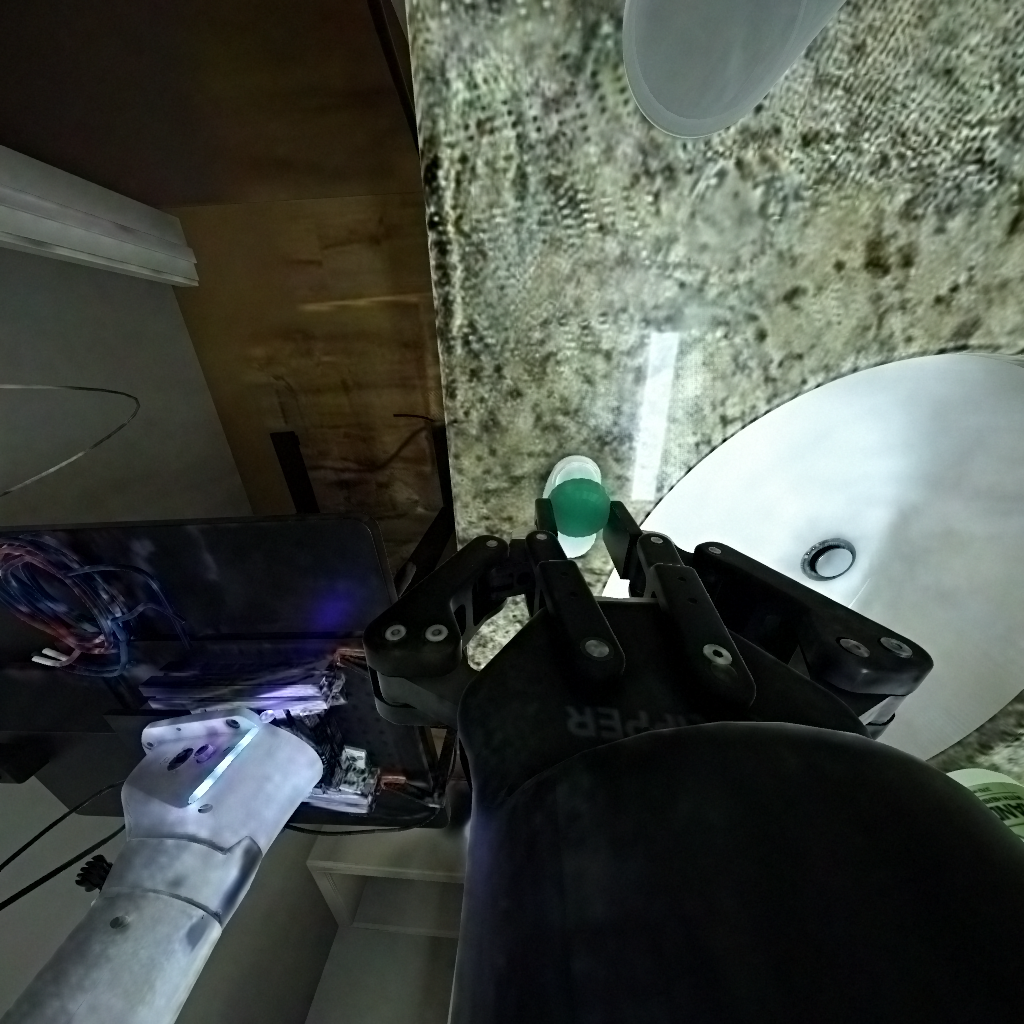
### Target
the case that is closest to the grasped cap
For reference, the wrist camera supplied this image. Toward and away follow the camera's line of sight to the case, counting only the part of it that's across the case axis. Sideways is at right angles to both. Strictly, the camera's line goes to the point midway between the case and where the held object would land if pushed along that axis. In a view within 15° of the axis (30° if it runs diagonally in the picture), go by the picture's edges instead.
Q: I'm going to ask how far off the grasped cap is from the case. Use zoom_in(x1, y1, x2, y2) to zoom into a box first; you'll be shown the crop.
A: zoom_in(520, 420, 660, 560)
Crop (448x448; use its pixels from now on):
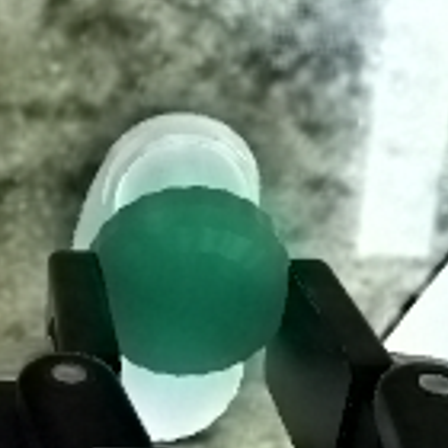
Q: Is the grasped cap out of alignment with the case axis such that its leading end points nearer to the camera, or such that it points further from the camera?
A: Nearer
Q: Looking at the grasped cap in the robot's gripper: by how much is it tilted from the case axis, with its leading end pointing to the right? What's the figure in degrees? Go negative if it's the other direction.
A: +6
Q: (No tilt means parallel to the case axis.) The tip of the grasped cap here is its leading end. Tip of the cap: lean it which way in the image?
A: Left
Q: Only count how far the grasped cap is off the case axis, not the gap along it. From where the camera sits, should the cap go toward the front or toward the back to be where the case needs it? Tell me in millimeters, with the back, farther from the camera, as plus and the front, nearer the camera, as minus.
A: -1.5 mm
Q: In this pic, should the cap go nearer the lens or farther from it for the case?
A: Nearer
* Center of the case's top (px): (182, 207)
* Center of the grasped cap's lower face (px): (185, 270)
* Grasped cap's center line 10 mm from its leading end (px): (190, 309)
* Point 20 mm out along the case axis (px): (195, 248)
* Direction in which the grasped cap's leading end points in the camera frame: [0.08, -0.60, 0.79]
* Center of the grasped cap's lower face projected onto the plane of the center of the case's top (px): (170, 219)
